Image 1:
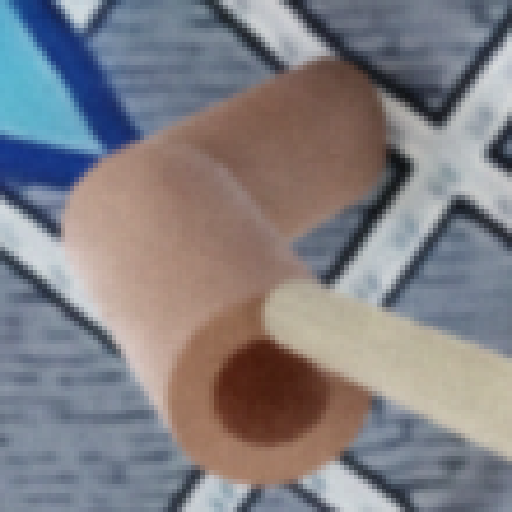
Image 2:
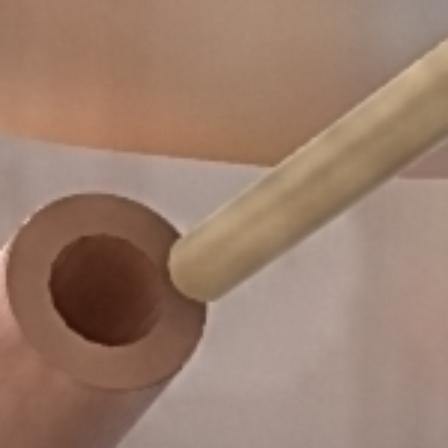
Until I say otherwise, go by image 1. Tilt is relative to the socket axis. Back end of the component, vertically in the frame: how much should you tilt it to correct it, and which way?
8.5°, down
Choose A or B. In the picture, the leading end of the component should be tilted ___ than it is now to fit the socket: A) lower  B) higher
B
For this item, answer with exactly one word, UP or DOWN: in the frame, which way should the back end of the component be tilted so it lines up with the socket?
DOWN
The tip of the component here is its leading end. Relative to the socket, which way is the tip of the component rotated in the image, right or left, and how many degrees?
Left, 6.2 degrees
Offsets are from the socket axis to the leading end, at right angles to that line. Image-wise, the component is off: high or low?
High
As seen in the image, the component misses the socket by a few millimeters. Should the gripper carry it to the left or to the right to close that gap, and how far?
To the left, 2 mm
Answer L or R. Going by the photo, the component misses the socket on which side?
R
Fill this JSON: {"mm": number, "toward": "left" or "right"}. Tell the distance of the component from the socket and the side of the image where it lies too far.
{"mm": 2, "toward": "right"}
